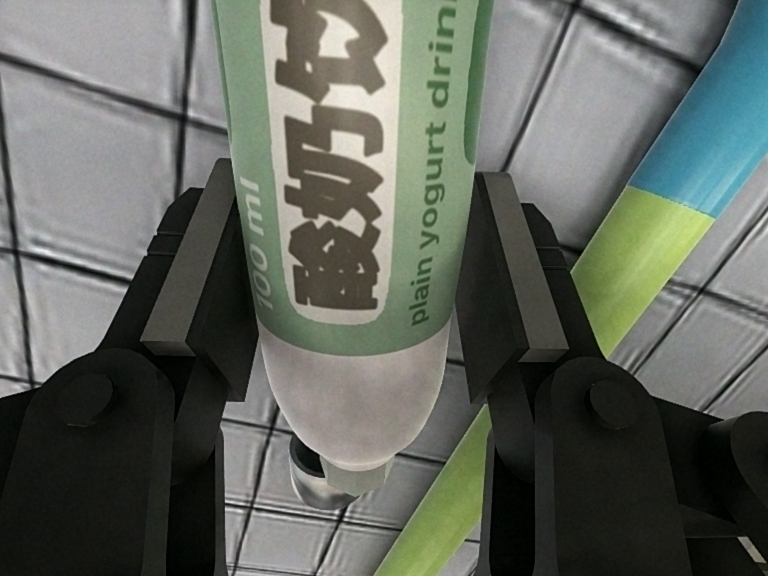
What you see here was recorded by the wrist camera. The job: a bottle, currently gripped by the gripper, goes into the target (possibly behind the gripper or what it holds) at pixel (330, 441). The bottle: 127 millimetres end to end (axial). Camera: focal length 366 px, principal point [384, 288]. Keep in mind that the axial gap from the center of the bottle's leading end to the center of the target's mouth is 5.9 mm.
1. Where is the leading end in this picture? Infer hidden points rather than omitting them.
[357, 460]

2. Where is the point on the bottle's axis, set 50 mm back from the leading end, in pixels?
[359, 307]

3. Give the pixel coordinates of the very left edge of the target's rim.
[294, 444]

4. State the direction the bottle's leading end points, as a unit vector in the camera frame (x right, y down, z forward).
[-0.05, 0.86, 0.51]

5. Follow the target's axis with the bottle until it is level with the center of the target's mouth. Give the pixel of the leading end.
[357, 474]

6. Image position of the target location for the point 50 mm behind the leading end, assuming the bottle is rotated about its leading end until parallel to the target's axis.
[356, 299]

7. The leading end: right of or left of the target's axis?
right

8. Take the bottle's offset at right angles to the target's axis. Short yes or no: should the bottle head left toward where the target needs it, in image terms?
Yes

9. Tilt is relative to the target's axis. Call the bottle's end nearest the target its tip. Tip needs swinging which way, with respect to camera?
Toward the camera.

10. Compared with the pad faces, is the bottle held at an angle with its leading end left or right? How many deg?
right, 1°

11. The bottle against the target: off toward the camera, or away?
toward the camera
